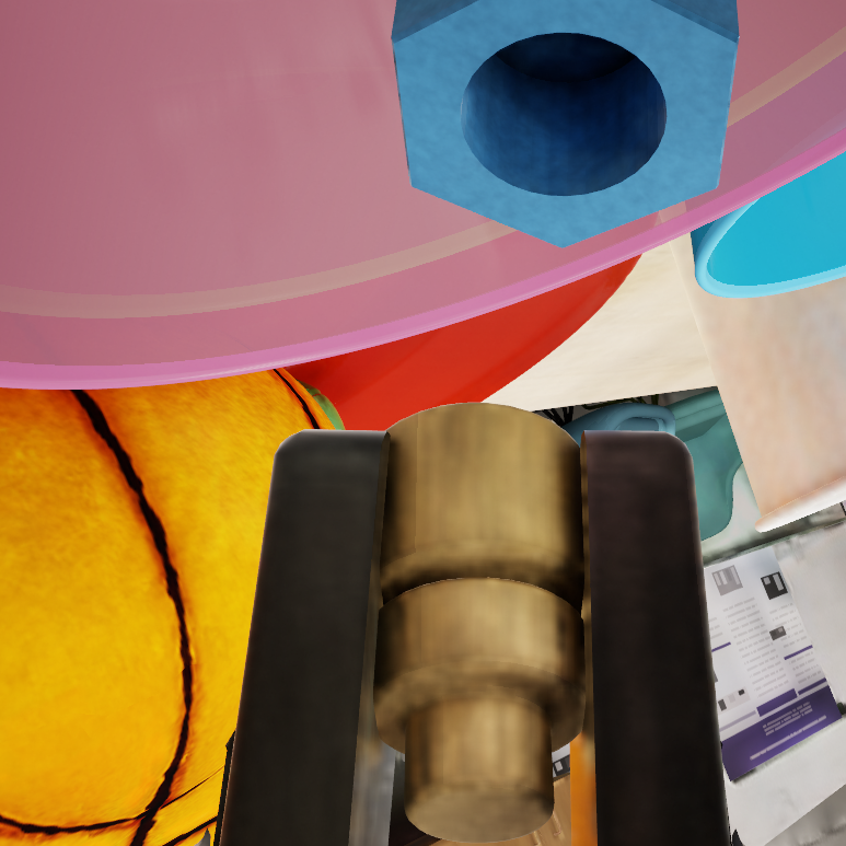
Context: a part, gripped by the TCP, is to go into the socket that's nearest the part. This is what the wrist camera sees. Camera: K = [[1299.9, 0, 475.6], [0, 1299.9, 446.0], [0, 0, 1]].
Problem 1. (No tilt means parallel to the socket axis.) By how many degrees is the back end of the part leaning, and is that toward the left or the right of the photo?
4°, toward the right.
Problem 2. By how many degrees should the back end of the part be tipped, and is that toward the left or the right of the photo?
4°, toward the left.
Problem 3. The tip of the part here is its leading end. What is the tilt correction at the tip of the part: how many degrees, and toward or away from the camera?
4° toward the camera
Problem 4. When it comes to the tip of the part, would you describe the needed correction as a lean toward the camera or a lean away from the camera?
Toward
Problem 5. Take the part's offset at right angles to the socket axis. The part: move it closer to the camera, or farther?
Closer
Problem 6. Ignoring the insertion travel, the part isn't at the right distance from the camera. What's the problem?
It's too far from the camera.
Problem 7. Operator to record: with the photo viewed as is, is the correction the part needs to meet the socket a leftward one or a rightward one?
Rightward
